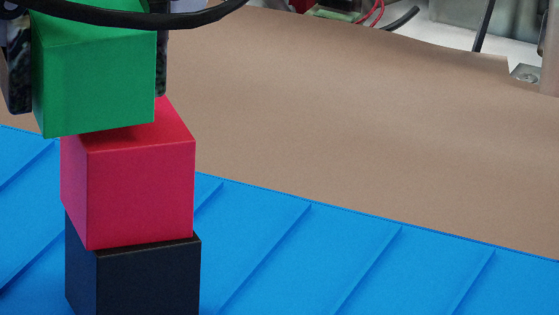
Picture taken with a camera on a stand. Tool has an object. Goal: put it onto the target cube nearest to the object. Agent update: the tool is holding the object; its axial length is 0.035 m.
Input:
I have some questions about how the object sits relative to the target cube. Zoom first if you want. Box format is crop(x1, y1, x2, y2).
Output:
crop(0, 0, 290, 290)
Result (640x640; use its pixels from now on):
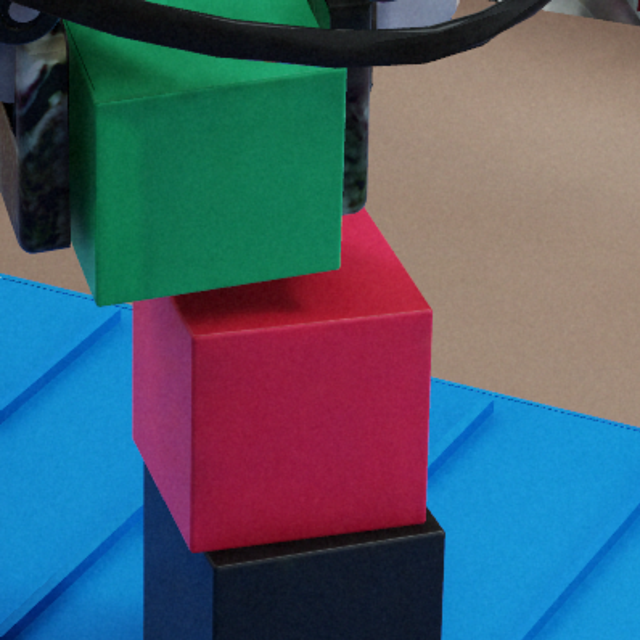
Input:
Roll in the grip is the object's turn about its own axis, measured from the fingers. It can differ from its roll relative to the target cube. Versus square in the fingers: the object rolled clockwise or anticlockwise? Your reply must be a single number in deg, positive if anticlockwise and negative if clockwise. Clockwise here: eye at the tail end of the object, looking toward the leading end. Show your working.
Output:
Across its leading end, its midline runs from (66, 233) to (307, 197)
Square in the fingers, that would run from (66, 233) to (307, 197)
So it's rolled about 0°
So: 0
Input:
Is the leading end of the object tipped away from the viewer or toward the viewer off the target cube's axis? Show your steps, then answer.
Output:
If it were straight, the object would be seen about 64° from end-on
It's seen about 52° from end-on
Its tail end leans 64 - 52 = 12° toward the viewer, so its leading end points away from the viewer
So: Away
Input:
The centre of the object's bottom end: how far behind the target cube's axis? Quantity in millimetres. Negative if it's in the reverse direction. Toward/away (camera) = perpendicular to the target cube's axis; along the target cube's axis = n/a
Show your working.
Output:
Leading end at (187, 215), target cube at (280, 267)
Gap along the axis ≈ 8.8 mm
Pushed straight on, it lands at (187, 270)
Its miss has a component of 3.8 px toward the viewer
Scale that way ≈ 3.14 px/mm
Offset = 3.8 / 3.14 = 1.2 mm
So: -1.2
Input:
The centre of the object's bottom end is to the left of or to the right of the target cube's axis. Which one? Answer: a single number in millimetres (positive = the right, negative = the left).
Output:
-13.4
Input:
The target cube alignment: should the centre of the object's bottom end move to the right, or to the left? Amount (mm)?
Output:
Right, 13.4 mm
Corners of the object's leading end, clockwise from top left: (37, 161), (274, 126), (341, 270), (96, 309)
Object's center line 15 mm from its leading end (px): (188, 130)
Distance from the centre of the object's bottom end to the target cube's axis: 13.4 mm
